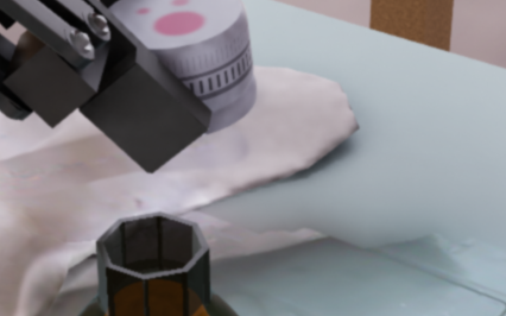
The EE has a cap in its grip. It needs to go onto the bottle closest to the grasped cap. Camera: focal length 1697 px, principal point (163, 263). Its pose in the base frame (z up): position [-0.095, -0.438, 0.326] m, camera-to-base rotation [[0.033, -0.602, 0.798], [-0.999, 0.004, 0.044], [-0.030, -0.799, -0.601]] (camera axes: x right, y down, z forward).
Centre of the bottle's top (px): (151, 244)
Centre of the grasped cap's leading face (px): (182, 100)
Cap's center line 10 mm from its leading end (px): (175, 55)
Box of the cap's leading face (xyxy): [107, 64, 257, 140]
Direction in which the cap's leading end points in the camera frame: [0.12, 0.81, 0.57]
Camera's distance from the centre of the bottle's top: 35.2 cm
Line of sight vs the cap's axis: 61°
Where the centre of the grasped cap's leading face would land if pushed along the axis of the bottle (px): (186, 251)
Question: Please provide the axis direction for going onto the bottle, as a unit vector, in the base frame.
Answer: [0.00, 0.00, -1.00]
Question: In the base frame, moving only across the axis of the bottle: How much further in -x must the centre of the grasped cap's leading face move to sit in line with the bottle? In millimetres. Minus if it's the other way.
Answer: -2.6
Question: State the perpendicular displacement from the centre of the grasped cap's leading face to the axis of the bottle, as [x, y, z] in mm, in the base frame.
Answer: [2.6, 7.3, 0.0]
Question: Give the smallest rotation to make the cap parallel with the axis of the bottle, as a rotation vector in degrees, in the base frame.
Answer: [5, -2, 0]
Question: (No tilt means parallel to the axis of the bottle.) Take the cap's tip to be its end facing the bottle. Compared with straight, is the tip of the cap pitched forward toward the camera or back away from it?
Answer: The tip is pitched forward toward the camera.
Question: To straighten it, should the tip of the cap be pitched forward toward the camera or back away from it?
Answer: The tip should be pitched back away from the camera.
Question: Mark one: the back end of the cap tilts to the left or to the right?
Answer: left
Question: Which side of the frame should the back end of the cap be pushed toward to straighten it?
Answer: Right
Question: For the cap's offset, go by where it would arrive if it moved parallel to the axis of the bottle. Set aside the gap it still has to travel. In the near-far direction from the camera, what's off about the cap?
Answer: It's too near the camera.
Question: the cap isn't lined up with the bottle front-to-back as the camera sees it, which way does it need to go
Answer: back, away from the camera
